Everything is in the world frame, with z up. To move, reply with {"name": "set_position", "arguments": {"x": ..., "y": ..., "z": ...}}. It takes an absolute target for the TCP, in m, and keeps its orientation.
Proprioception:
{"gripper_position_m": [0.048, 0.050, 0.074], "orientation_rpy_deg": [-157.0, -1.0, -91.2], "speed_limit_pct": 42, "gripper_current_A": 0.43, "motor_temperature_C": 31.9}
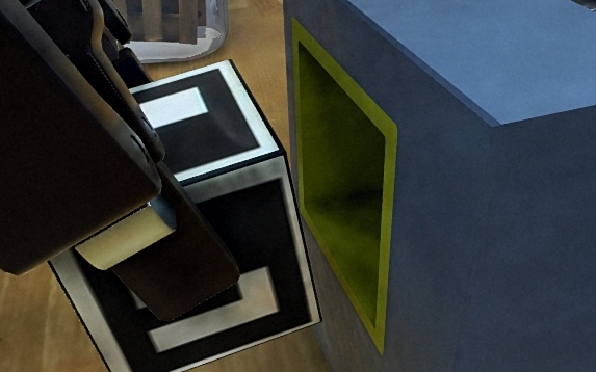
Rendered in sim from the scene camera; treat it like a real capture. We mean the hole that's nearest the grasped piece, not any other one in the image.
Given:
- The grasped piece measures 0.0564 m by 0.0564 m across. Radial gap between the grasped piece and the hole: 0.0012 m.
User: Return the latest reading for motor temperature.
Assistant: 31.9 C
